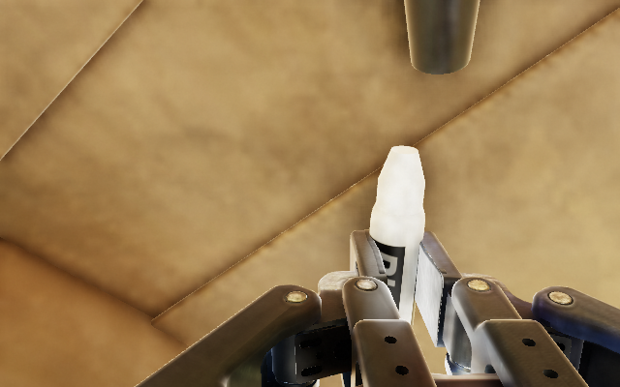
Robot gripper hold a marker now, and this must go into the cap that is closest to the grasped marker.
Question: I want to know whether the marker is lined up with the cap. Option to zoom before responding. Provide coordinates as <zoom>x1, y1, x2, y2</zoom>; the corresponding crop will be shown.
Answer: <zoom>220, 0, 580, 360</zoom>
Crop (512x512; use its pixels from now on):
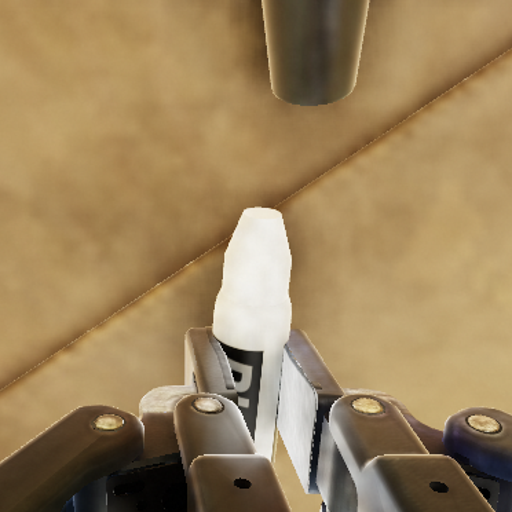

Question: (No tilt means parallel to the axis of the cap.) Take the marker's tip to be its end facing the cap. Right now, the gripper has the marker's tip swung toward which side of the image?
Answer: Right

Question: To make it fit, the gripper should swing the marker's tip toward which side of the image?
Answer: Left

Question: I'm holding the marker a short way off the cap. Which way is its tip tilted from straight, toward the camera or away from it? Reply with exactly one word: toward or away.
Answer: away

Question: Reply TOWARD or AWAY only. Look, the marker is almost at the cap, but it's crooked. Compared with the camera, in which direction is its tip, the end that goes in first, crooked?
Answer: AWAY

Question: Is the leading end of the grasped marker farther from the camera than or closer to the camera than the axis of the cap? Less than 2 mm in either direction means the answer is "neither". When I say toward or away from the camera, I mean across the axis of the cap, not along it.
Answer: Closer
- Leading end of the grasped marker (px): (262, 213)
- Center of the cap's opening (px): (312, 86)
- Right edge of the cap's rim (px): (353, 83)
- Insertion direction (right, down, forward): [-0.14, -0.76, -0.63]
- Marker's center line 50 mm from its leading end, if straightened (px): (266, 371)
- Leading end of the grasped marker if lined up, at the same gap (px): (309, 200)
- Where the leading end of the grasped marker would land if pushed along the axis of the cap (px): (259, 99)
